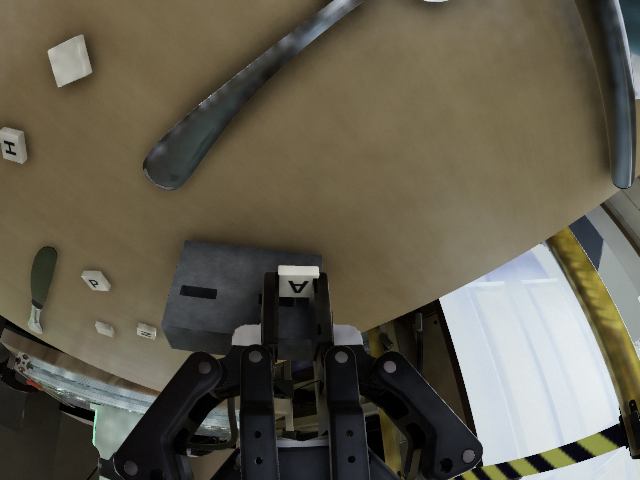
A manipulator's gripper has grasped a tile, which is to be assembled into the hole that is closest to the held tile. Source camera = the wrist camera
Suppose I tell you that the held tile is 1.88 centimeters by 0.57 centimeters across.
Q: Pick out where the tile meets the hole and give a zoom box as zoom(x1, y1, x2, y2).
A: zoom(210, 240, 340, 370)
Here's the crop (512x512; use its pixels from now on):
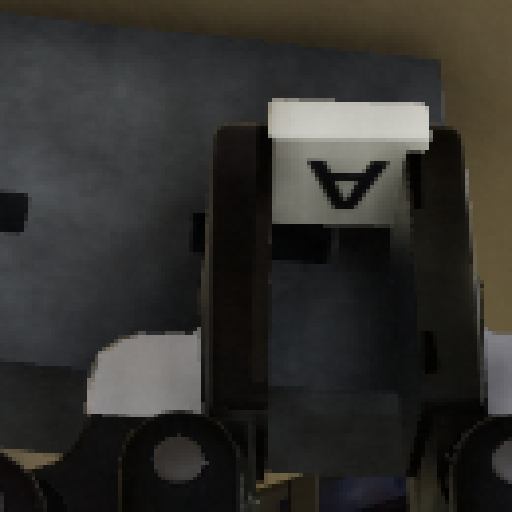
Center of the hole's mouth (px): [264, 238]
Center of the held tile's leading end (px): [341, 209]
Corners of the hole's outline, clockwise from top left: [191, 211], [336, 224], [337, 265], [188, 252]
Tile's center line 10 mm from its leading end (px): [345, 163]
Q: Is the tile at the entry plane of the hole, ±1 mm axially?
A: No
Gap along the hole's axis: 7.1 mm
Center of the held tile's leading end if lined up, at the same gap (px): [270, 209]
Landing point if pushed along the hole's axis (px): [332, 238]
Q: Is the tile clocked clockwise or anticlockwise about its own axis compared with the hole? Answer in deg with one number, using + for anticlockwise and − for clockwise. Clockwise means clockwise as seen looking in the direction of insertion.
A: -0.2
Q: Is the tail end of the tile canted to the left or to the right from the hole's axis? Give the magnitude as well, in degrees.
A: 6.5 deg left
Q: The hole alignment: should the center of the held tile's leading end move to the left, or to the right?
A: Left
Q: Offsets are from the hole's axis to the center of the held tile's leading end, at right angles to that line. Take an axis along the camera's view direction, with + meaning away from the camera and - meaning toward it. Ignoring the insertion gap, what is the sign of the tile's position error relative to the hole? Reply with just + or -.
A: +
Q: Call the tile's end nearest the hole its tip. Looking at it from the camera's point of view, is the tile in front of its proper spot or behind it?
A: behind
